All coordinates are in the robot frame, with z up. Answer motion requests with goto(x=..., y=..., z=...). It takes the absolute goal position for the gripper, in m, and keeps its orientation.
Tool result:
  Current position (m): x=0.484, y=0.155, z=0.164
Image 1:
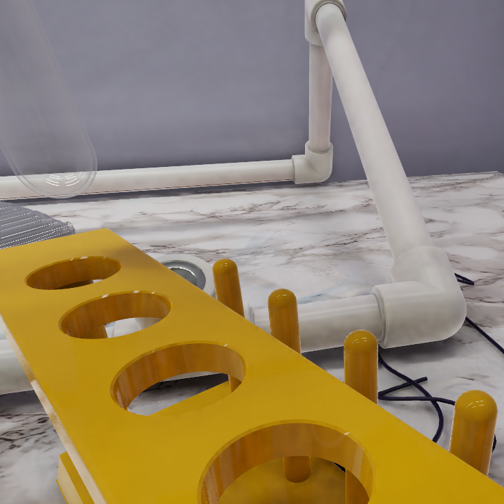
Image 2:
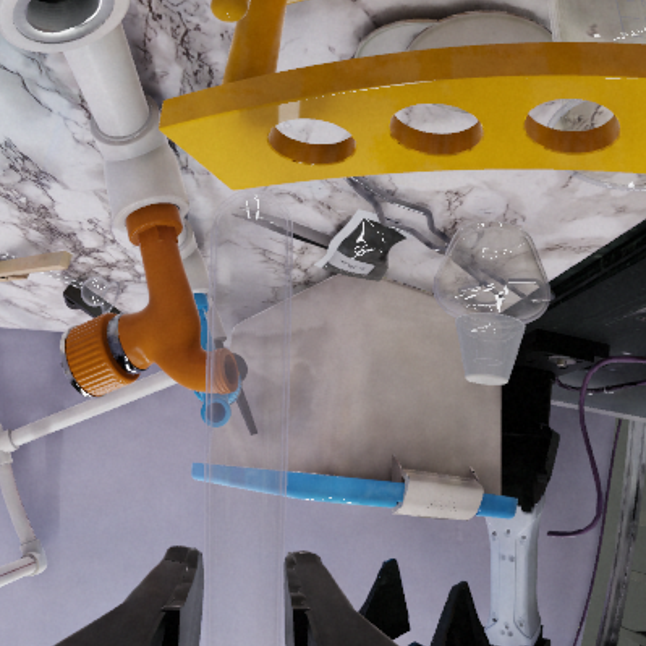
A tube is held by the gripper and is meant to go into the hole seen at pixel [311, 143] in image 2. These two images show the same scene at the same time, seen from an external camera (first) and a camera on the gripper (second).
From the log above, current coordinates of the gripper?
x=0.484, y=0.155, z=0.164
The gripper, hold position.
goto(x=0.484, y=0.155, z=0.164)
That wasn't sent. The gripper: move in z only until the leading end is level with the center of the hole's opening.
goto(x=0.484, y=0.155, z=0.147)
